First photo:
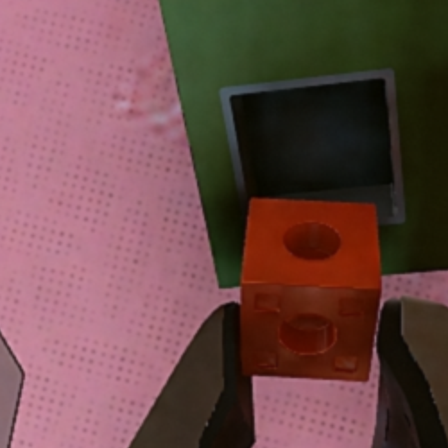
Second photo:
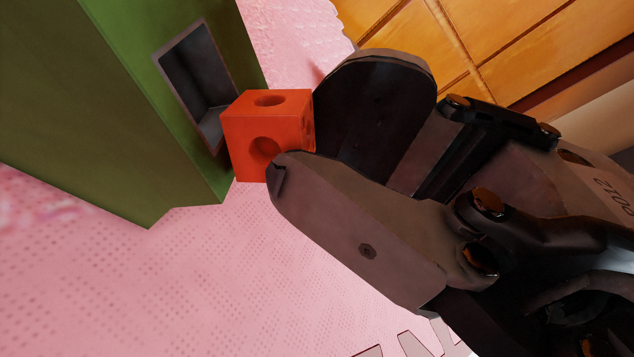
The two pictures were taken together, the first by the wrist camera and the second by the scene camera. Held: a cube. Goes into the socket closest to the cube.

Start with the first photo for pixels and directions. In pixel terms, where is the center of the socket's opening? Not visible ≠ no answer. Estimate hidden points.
[315, 157]

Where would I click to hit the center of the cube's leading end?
[309, 247]

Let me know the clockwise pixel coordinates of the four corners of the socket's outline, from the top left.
[228, 95], [385, 77], [396, 216], [252, 229]

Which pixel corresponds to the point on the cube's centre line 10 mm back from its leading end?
[308, 289]

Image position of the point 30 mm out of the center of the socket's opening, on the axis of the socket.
[309, 256]

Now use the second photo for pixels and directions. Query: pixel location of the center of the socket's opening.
[208, 86]

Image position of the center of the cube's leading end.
[241, 134]

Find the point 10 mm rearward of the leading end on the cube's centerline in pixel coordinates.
[275, 134]

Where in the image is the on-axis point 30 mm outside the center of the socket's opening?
[319, 64]

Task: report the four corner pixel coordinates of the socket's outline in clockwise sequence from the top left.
[157, 59], [203, 22], [241, 103], [213, 151]

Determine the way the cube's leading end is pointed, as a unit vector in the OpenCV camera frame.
[-0.99, -0.03, 0.14]

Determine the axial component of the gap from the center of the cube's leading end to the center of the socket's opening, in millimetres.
4

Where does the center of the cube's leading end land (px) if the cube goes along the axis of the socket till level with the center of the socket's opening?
[229, 136]

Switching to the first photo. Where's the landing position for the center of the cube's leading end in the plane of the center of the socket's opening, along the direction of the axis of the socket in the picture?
[310, 235]

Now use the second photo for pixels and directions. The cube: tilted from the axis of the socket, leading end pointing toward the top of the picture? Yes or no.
Yes

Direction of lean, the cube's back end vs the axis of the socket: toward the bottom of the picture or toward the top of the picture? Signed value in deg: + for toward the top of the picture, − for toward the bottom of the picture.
-8

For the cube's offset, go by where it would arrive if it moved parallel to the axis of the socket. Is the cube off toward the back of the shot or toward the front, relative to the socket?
Toward the back

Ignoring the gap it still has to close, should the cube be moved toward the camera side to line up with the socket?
Yes

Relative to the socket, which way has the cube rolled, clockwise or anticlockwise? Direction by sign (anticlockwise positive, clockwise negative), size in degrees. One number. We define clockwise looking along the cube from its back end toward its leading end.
-10

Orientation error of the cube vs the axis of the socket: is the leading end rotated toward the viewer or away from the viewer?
Toward

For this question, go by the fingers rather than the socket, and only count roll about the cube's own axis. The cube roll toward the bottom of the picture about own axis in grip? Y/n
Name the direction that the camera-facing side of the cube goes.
No

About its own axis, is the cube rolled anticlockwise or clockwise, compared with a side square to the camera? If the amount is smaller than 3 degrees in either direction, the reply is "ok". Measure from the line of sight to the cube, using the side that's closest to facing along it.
Anticlockwise

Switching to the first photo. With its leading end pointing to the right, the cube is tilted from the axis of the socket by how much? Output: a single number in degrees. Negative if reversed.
-1

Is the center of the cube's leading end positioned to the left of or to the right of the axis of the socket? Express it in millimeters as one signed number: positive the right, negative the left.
0
